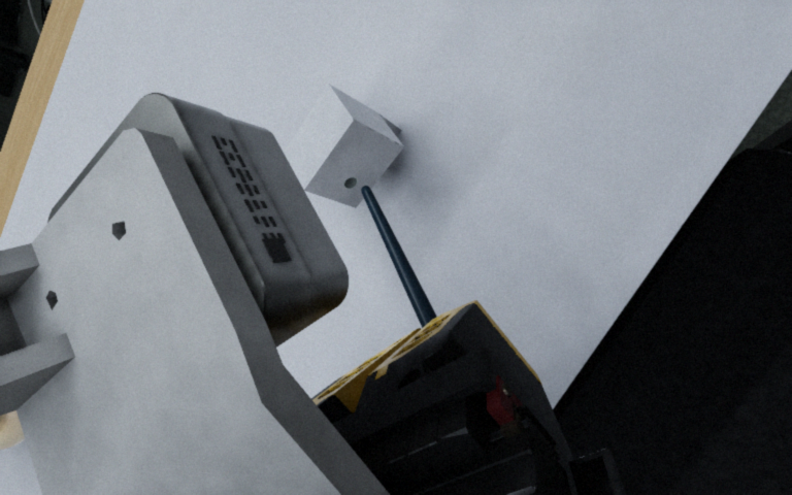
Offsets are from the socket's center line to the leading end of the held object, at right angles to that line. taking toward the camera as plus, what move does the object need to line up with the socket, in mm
-2.6 mm

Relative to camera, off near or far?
Near

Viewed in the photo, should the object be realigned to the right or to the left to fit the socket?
Left

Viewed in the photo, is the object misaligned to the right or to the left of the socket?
Right

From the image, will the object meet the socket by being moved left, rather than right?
Yes

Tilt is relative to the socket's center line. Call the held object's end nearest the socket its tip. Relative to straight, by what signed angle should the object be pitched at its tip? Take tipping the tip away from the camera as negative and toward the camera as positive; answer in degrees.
-14°

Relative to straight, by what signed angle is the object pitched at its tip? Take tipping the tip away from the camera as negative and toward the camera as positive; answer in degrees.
+14°
